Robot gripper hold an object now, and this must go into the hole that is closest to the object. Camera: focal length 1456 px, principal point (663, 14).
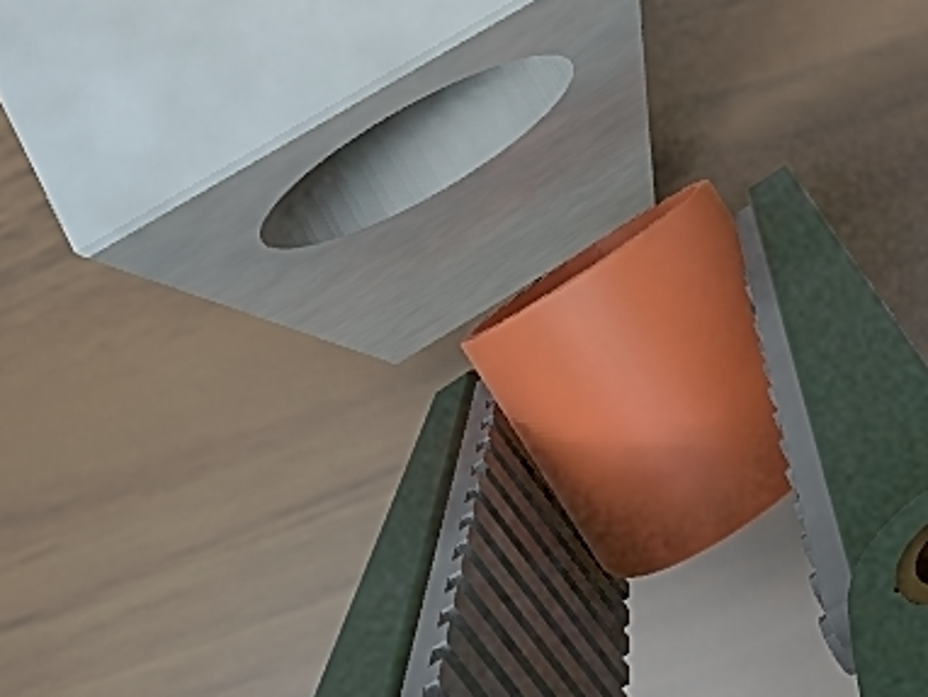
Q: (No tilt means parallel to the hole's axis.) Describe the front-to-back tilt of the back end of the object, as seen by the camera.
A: Leaning away from the camera
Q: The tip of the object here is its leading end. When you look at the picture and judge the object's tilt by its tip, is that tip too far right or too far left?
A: The tip is too far left.
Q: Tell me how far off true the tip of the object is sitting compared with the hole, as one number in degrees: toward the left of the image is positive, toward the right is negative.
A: 2°
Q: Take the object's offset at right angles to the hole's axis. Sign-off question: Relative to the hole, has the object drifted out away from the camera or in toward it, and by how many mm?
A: Out away from the camera, 21 mm
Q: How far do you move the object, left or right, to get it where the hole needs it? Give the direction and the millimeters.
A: 7 mm left
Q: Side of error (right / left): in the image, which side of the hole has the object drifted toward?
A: Right
